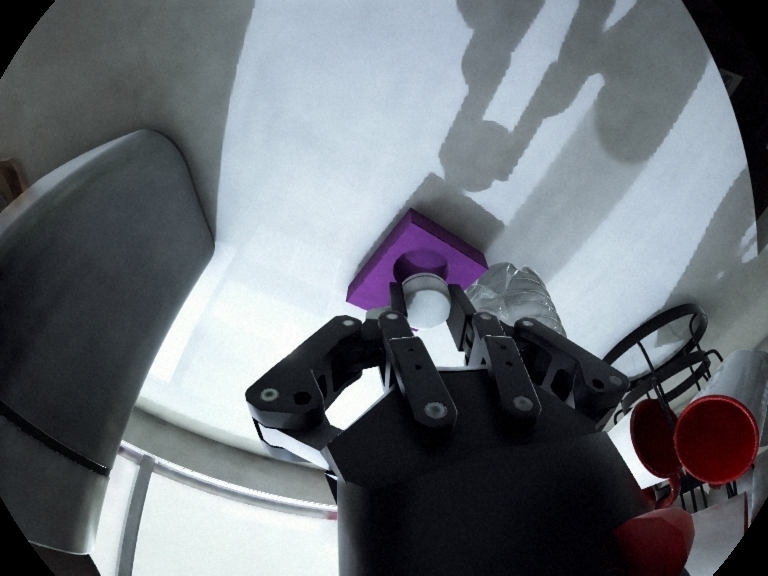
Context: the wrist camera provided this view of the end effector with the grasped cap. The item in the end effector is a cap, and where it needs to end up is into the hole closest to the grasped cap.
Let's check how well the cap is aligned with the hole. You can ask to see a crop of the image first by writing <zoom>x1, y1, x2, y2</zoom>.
<zoom>360, 210, 490, 340</zoom>
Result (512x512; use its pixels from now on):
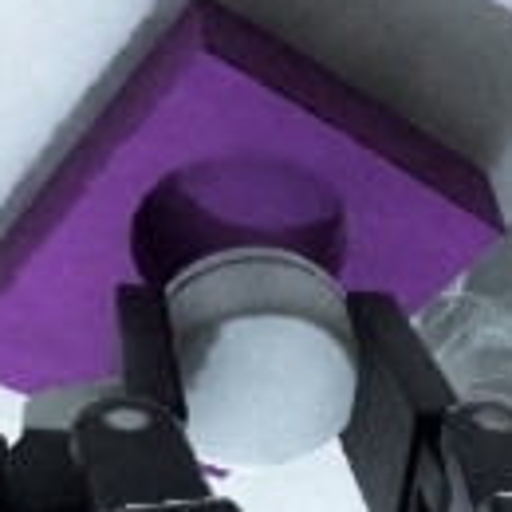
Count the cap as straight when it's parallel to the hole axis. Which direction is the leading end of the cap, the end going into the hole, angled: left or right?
left
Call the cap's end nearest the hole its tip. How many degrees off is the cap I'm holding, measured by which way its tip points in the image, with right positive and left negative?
-3°
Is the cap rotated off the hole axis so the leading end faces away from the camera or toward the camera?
away
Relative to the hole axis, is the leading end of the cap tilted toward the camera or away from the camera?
away
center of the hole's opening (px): [241, 240]
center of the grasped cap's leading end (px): [248, 334]
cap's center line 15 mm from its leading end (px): [259, 396]
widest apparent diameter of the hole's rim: 223 px
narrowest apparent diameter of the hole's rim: 168 px
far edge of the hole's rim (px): [248, 319]
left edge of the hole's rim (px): [130, 250]
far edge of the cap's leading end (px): [256, 414]
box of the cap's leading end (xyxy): [146, 246, 349, 415]
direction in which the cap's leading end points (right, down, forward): [0.00, -0.54, 0.84]
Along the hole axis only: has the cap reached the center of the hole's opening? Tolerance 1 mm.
no
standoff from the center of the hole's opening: 21.8 mm
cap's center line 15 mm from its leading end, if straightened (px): [254, 411]
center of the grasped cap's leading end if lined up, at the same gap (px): [249, 337]
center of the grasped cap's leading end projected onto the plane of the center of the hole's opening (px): [240, 238]
